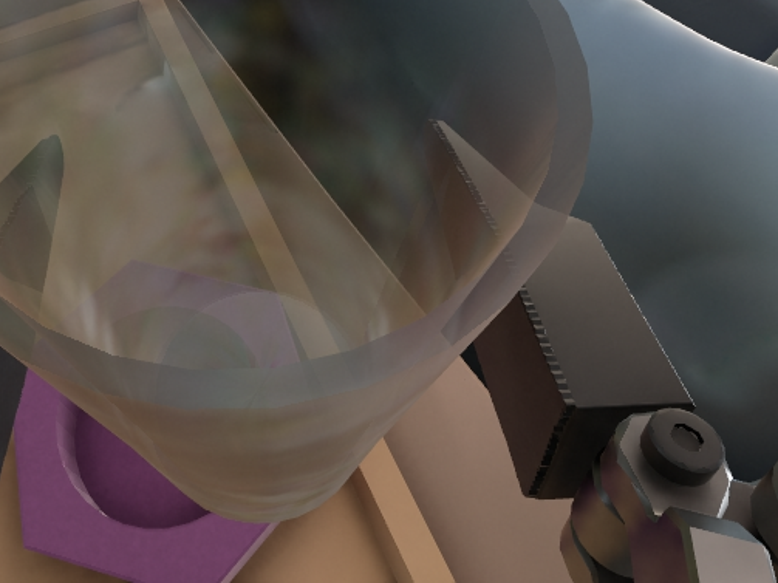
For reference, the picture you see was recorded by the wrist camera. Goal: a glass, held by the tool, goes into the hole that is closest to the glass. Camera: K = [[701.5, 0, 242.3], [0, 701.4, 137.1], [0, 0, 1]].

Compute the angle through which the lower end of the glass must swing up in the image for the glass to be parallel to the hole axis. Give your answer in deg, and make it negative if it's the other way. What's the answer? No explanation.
-1
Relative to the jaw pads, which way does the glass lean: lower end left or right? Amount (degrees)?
0°
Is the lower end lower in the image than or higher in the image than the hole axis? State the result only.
Lower
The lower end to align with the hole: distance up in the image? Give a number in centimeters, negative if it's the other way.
0.45
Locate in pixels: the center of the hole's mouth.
(162, 408)
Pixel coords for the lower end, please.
(258, 396)
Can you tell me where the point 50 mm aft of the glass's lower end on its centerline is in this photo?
(253, 336)
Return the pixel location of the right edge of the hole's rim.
(268, 407)
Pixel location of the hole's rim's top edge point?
(168, 306)
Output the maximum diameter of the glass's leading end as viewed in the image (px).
234 px
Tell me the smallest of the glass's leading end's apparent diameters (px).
224 px
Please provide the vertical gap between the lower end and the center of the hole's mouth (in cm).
2.99 cm
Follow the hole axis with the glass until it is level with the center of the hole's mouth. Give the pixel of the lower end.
(259, 422)
